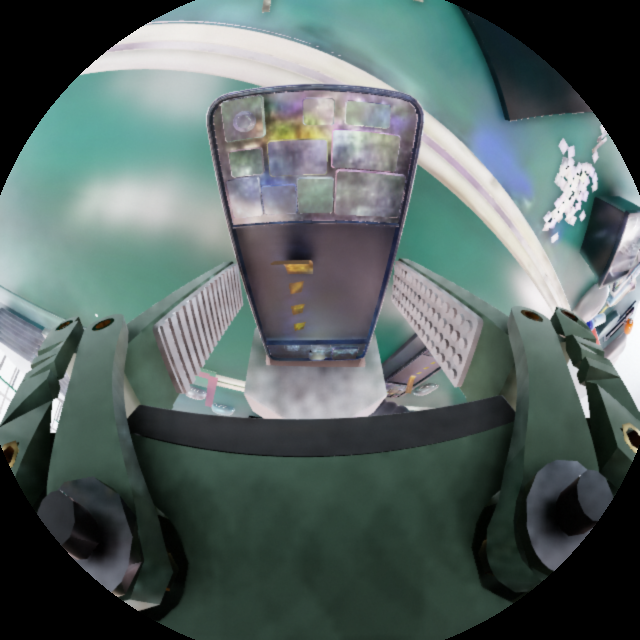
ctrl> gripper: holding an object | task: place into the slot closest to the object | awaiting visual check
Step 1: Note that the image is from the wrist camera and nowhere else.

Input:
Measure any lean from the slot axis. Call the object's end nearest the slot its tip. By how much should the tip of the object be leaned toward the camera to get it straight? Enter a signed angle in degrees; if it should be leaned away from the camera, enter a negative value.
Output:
4°
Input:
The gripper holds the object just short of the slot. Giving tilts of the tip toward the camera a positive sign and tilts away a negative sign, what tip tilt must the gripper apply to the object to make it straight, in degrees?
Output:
+4°
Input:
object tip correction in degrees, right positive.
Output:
-4
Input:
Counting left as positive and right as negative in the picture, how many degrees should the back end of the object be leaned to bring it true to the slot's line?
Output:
-4°
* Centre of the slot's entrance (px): [316, 360]
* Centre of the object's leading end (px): [316, 357]
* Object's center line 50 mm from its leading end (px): [316, 317]
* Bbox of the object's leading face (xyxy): [274, 352, 359, 362]
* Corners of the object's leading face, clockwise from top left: [274, 353], [358, 352], [359, 360], [274, 362]
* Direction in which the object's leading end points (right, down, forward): [-0.01, 0.62, 0.79]
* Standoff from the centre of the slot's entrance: 3.7 mm
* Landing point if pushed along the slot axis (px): [316, 360]
